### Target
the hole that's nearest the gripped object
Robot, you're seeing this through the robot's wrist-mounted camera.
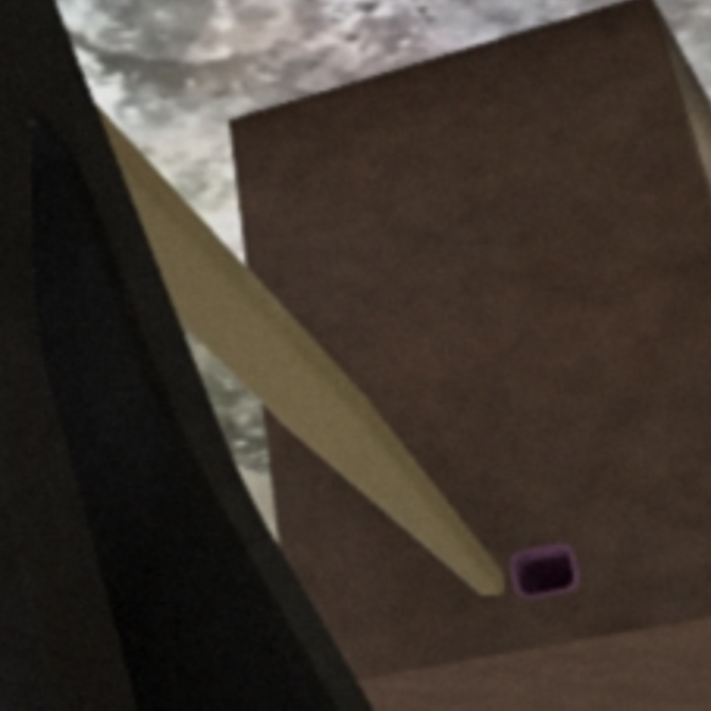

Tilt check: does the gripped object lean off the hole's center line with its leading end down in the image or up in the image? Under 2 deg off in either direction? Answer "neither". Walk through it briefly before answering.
Leading end at x=491, y=582
50 mm back along its center line: x=288, y=373
If it were straight, that would be at x=284, y=361
The difference has a component of 12.2 px down in the image
At about 11.3 px/mm, that's 12.2 / 11.3 = 1.1 mm
Its rear end leans asin(1.1 / 50) = 1° that way, so its leading end points up in the image
Answer: neither
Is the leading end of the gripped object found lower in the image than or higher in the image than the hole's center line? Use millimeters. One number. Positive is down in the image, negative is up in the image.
2.4
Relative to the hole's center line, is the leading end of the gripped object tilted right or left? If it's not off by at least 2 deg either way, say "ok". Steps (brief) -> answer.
Leading end at x=491, y=582
50 mm back along its center line: x=288, y=373
If it were straight, that would be at x=284, y=361
The difference has a component of 2.0 px right
At about 11.66 px/mm, that's 2.0 / 11.66 = 0.2 mm
Its rear end leans asin(0.2 / 50) = 0° that way
Answer: ok
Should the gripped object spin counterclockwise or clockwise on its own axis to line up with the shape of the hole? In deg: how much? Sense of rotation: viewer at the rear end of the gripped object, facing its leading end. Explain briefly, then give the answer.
Across its leading end, its midline runs from x=478, y=583 to x=504, y=581
Matched to the hole, that would run from x=478, y=585 to x=504, y=580
So it's rolled about 7° clockwise
Answer: 7 deg counterclockwise
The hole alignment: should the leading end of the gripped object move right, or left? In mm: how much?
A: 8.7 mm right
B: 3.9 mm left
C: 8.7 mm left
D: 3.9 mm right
D
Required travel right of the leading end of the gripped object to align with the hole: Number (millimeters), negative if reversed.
3.9
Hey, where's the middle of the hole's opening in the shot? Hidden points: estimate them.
x=544, y=571
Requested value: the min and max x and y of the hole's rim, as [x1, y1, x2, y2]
[512, 545, 576, 596]
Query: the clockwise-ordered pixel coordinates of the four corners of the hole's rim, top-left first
x=512, y=556, x=567, y=545, x=576, y=586, x=520, y=596
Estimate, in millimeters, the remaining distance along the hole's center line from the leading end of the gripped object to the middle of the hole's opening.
5.8 mm
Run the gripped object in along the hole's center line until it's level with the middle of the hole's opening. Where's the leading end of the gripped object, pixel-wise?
x=511, y=604
